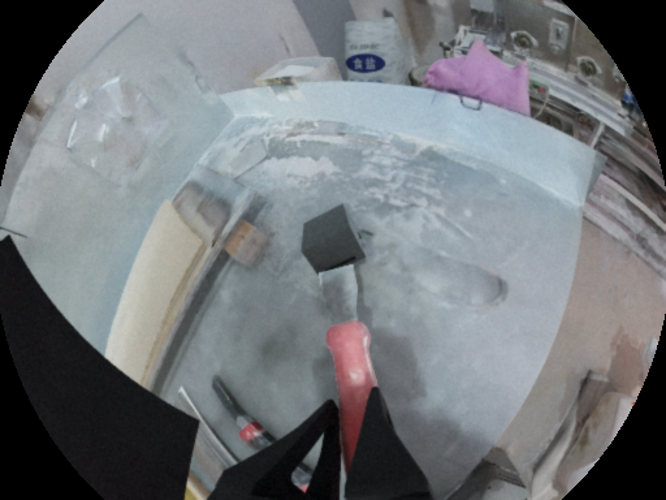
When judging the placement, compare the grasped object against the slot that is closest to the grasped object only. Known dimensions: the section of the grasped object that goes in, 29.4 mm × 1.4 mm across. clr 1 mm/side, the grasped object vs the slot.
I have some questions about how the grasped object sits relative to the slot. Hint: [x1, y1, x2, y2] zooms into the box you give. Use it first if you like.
[260, 250, 450, 440]
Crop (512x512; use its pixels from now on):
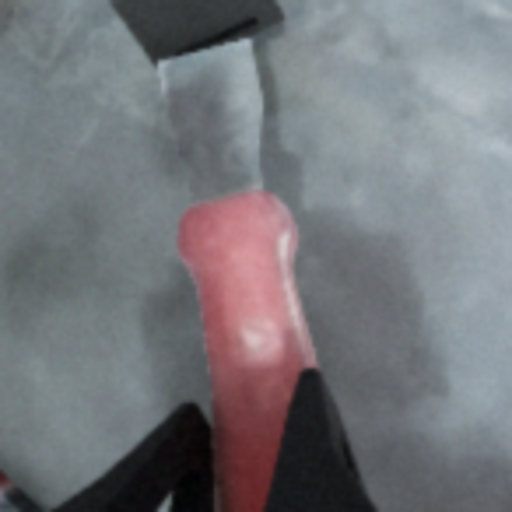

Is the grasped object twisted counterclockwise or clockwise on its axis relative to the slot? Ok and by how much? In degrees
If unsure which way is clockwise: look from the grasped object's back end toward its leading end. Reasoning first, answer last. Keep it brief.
Across its leading end, its midline runs from (159, 62) to (248, 37)
Matched to the slot, that would run from (162, 68) to (245, 31)
So it's rolled about 11° clockwise
So: Clockwise, 11 degrees

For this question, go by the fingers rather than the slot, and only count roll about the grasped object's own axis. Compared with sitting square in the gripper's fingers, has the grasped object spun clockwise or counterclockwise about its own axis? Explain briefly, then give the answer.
Across its leading end, its midline runs from (159, 62) to (248, 37)
Square in the fingers, that would run from (161, 67) to (246, 33)
So it's rolled about 9° clockwise
So: Clockwise

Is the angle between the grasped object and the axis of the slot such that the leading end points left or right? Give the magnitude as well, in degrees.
Left, 2 degrees

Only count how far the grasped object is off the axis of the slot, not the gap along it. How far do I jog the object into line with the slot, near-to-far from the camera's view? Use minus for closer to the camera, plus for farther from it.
+6.4 mm

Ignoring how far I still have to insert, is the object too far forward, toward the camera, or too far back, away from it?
It's too far forward.

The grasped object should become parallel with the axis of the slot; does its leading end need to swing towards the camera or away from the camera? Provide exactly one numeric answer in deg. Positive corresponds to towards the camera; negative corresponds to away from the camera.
-10

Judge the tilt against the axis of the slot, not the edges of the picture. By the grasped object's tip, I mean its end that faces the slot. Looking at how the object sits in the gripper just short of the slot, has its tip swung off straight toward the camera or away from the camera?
Its tip has swung 10° toward the camera.

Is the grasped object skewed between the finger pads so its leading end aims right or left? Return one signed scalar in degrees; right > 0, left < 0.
-2
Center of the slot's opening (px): (214, 39)
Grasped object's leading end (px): (203, 50)
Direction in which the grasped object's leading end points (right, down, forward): [-0.12, -0.65, 0.75]
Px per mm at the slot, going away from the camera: 2.5
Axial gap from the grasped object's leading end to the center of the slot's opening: 14.1 mm
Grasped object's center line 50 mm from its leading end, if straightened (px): (218, 168)
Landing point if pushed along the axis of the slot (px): (200, 25)
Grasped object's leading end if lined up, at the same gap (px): (218, 64)
